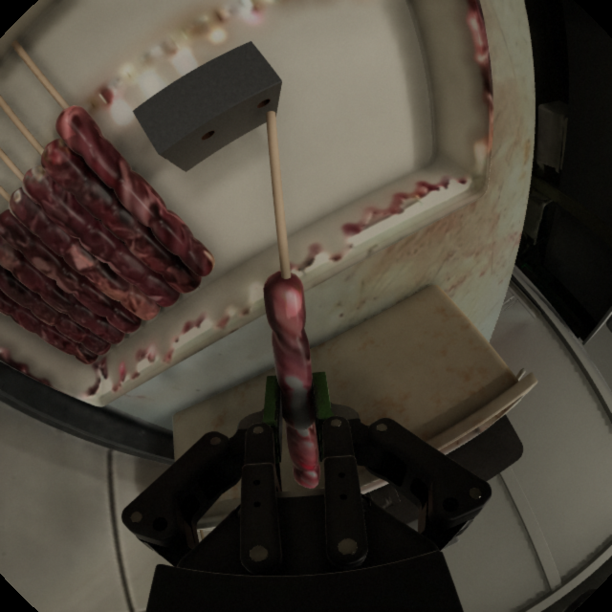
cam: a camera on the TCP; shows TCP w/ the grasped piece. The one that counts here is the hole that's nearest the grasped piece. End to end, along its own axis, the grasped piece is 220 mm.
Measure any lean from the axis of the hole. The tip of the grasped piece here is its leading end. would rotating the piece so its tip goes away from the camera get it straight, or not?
no
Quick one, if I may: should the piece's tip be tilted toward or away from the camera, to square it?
Toward
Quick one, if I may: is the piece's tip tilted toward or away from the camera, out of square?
Away
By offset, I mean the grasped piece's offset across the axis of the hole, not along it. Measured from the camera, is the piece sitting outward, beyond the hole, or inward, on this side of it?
Outward
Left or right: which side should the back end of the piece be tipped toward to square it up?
Right
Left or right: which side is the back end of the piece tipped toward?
Left
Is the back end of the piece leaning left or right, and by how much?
Left, 26°
